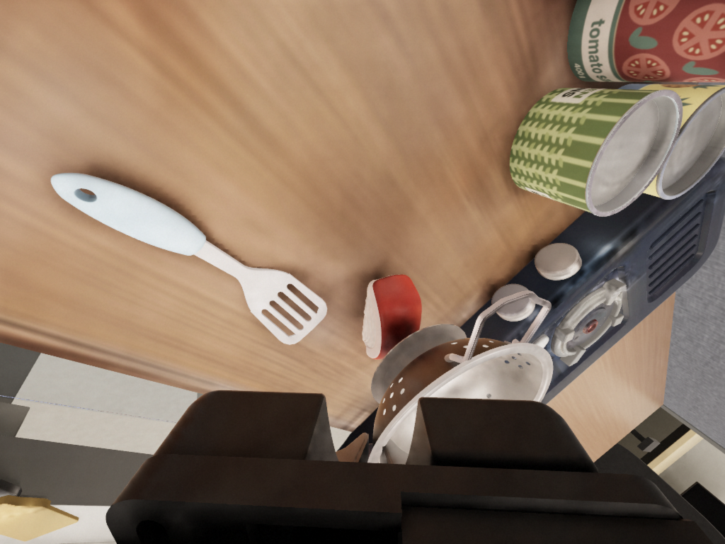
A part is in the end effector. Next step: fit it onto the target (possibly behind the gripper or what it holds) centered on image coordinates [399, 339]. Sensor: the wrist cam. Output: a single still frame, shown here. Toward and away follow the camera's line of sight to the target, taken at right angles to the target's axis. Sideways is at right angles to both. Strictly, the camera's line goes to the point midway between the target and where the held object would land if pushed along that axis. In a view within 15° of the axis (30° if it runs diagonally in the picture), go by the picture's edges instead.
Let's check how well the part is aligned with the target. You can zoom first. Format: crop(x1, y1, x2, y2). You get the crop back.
crop(330, 300, 480, 450)
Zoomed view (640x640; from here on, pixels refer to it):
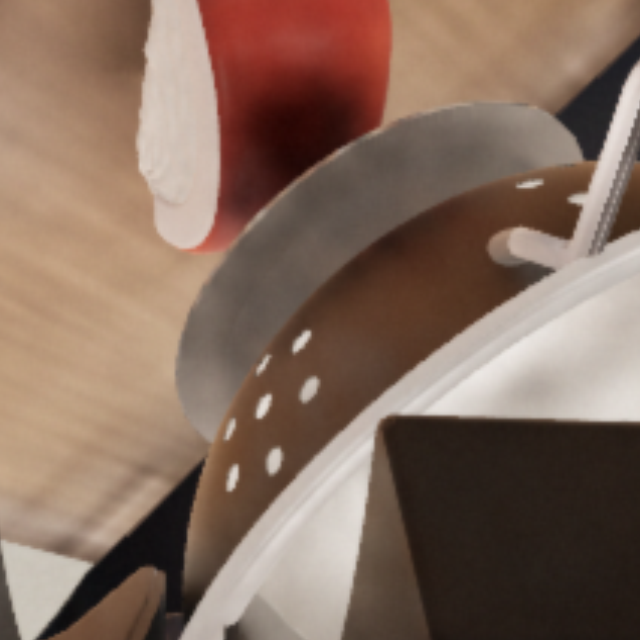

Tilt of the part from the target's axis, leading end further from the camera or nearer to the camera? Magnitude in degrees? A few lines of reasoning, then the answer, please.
Leading end at (387, 285)
10 mm back along its center line: (432, 346)
If it were straight, that would be at (432, 346)
The difference has a component of 0.2 px nearer to the camera
At about 4.16 px/mm, that's 0.2 / 4.16 = 0.0 mm
Its tail end leans asin(0.0 / 10) = 0° that way
Answer: 0°

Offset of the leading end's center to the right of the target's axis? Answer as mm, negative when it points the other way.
0.4

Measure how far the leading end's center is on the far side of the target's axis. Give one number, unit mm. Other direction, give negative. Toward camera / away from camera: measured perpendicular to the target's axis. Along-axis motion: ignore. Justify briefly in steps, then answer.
Leading end at (387, 285), target at (297, 167)
Gap along the axis ≈ 19.8 mm
Pushed straight on, it lands at (310, 180)
Its miss has a component of 18.5 px further from the camera
Scale that way ≈ 4.41 px/mm
Offset = 18.5 / 4.41 = 4.2 mm
Answer: 4.2
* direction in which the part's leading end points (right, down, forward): [-0.39, -0.50, 0.77]
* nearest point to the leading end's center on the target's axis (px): (374, 273)
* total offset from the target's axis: 4.2 mm
